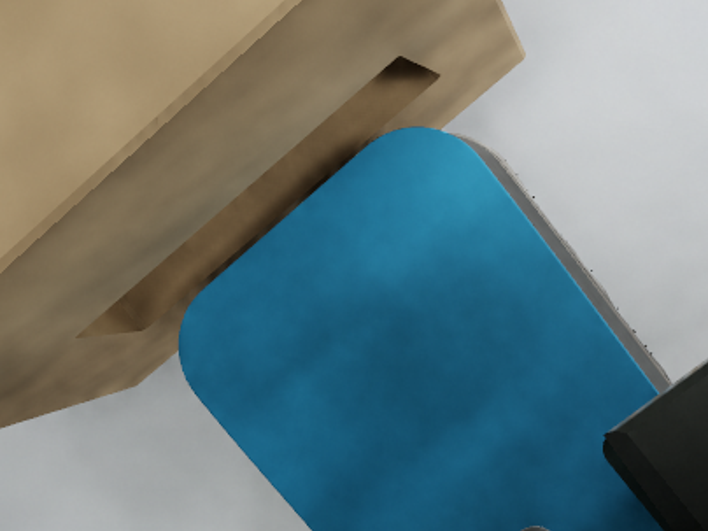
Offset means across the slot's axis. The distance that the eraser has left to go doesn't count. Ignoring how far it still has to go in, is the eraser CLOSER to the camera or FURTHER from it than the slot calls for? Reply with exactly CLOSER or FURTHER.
FURTHER
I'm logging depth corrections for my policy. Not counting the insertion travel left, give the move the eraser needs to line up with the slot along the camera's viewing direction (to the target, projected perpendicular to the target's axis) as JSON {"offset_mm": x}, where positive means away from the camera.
{"offset_mm": -7.4}
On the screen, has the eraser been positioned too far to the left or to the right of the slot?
It has been positioned too far to the right.
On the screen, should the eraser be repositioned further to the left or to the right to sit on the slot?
It should be repositioned further to the left.
